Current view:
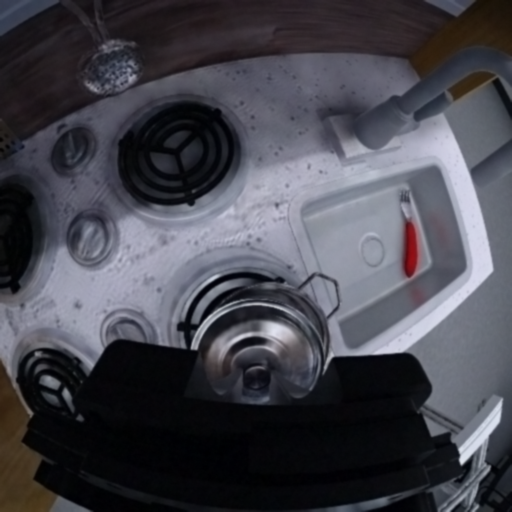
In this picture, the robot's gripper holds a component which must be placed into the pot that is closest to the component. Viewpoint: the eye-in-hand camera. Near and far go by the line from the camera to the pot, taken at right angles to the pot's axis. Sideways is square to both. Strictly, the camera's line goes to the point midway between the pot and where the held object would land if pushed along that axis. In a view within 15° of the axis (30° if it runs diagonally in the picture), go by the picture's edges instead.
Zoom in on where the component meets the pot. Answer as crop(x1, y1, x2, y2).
crop(70, 220, 350, 500)
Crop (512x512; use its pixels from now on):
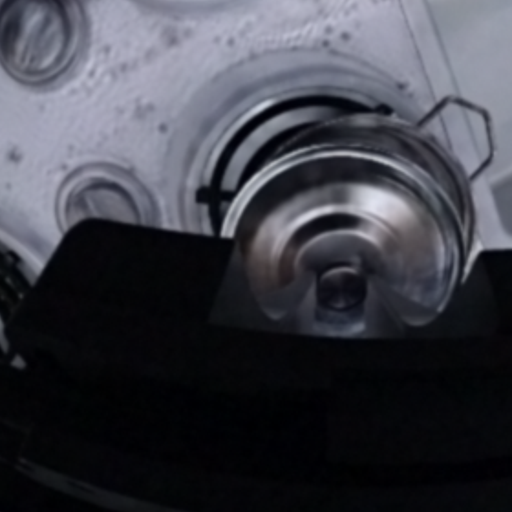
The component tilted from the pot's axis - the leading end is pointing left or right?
Right
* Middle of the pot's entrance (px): [363, 240]
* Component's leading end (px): [342, 264]
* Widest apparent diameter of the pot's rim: 239 px
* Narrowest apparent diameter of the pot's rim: 218 px
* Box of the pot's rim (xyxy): [239, 120, 473, 343]
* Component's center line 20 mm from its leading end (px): [341, 286]
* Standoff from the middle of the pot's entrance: 11.7 mm
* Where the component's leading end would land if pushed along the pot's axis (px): [336, 253]
